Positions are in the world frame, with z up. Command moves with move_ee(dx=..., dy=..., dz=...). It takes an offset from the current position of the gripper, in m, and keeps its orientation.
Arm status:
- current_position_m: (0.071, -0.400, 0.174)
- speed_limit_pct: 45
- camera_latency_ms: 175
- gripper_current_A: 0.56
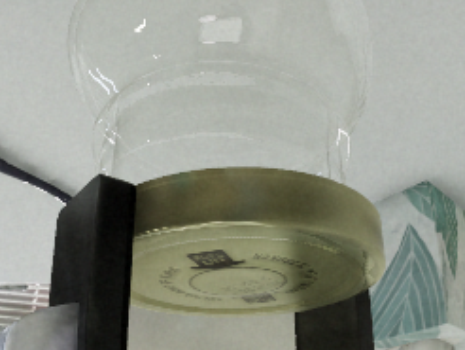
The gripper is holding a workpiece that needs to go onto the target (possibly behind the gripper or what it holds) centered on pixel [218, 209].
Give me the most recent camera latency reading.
175 ms
